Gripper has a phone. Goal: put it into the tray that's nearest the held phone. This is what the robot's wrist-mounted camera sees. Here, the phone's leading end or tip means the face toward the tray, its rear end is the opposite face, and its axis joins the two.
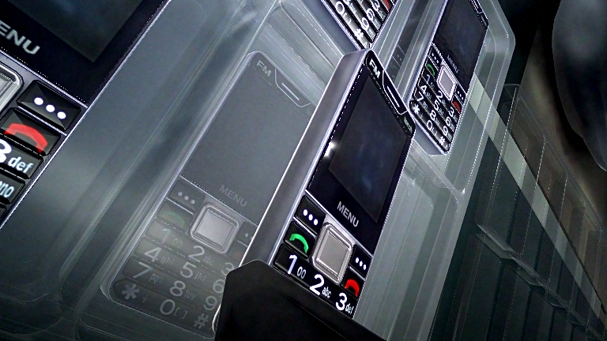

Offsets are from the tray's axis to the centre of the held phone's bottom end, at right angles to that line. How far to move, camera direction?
12 mm toward the camera.

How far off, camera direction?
12 mm too far from the camera.

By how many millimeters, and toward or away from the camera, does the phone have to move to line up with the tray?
12 mm toward the camera.

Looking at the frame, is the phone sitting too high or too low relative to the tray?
Too low

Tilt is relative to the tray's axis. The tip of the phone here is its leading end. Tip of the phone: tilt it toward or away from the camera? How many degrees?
Away, 7.9°
